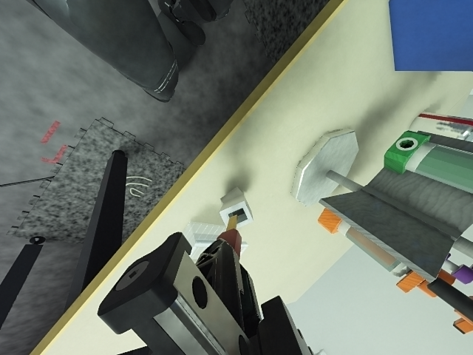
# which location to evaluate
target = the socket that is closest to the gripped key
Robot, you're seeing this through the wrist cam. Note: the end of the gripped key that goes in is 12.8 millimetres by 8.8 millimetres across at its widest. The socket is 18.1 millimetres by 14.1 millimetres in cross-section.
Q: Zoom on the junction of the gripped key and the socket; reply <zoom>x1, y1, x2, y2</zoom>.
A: <zoom>190, 170, 290, 270</zoom>
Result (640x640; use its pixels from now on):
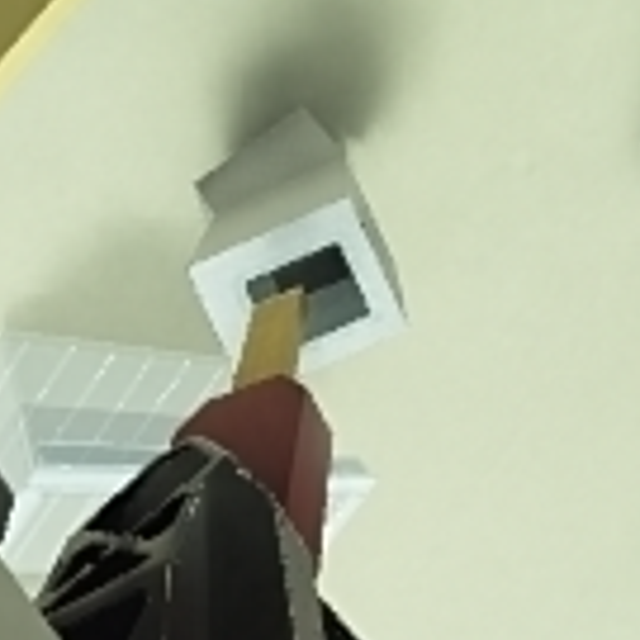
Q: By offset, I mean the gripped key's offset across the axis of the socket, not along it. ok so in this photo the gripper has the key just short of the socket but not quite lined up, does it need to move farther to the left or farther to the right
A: farther to the right
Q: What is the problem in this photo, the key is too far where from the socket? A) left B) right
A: A
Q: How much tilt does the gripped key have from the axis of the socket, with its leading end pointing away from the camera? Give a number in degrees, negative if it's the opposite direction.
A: -15
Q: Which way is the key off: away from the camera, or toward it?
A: toward
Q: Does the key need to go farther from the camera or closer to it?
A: Farther from the camera, by 2.3 mm.
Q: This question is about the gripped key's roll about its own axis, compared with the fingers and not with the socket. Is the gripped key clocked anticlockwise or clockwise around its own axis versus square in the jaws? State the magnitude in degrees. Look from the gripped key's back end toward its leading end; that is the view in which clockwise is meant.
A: 1° clockwise
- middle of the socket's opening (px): (307, 298)
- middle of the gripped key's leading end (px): (281, 298)
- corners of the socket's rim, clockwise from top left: (242, 282), (338, 240), (372, 314), (276, 356)
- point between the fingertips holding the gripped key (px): (207, 492)
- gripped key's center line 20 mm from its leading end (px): (265, 372)
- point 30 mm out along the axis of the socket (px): (301, 361)
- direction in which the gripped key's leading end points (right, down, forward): [0.10, -0.30, 0.95]
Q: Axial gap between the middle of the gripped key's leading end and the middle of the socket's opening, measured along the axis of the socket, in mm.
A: Can't tell exactly from this far: about 0 to 15 mm. A closer look would settle it.
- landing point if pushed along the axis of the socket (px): (284, 282)
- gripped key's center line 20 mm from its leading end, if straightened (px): (274, 340)
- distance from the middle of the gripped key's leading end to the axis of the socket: 4.8 mm
